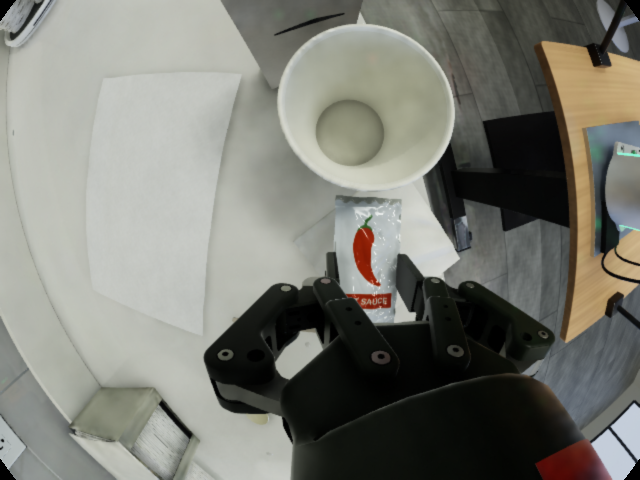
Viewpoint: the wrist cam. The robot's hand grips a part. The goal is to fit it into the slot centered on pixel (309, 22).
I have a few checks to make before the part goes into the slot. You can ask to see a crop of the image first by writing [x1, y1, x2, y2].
[200, 0, 590, 390]
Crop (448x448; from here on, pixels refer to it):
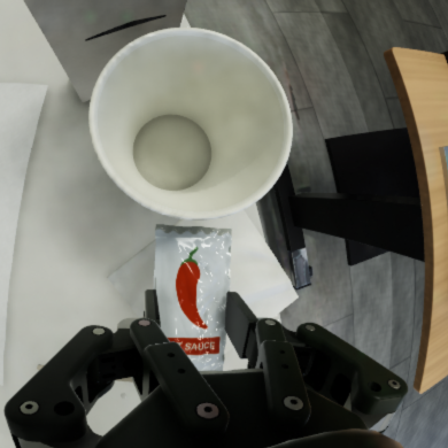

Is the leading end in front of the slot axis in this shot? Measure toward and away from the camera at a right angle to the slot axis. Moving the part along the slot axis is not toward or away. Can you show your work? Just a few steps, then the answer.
Leading end at [194, 226], slot at [126, 25]
Gap along the axis ≈ 114.9 mm
Pushed straight in, it lands at [119, 45]
Its miss has a component of 15.9 px away from the viewer
Scale that way ≈ 0.83 px/mm
Offset = 15.9 / 0.83 = 19.2 mm
So: no

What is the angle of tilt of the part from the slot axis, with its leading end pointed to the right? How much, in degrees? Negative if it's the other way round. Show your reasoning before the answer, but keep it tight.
Leading end at [194, 226]
50 mm back along its center line: [190, 315]
If it were straight, that would be at [221, 305]
The difference has a component of 30.6 px to the left
At about 1.71 px/mm, that's 30.6 / 1.71 = 17.9 mm
Its back end leans asin(17.9 / 50) = 21° that way, so its leading end points to the right
So: 21

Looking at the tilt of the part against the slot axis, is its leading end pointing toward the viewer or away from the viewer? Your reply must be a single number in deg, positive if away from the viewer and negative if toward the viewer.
14
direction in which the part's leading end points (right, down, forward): [0.03, -1.00, -0.07]
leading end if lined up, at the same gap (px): [210, 226]
